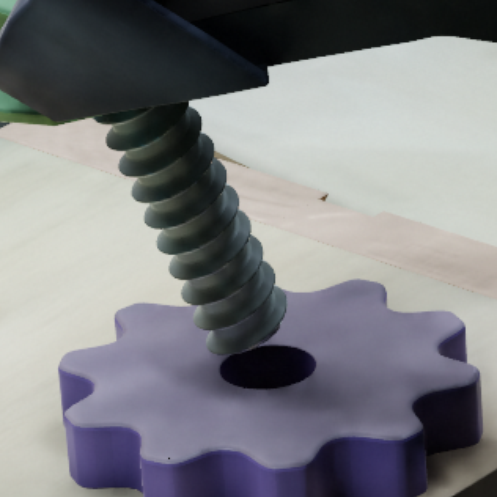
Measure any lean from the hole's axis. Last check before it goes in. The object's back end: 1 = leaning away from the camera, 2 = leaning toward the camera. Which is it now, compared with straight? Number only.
2
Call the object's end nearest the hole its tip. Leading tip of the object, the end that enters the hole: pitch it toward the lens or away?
Toward the lens
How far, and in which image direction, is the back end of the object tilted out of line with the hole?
18.0° to the left
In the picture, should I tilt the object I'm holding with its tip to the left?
Yes
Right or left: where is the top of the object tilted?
left
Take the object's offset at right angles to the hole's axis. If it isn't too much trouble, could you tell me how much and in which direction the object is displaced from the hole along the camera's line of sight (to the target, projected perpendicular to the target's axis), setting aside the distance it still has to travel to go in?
1 mm away from the camera
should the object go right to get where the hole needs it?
yes
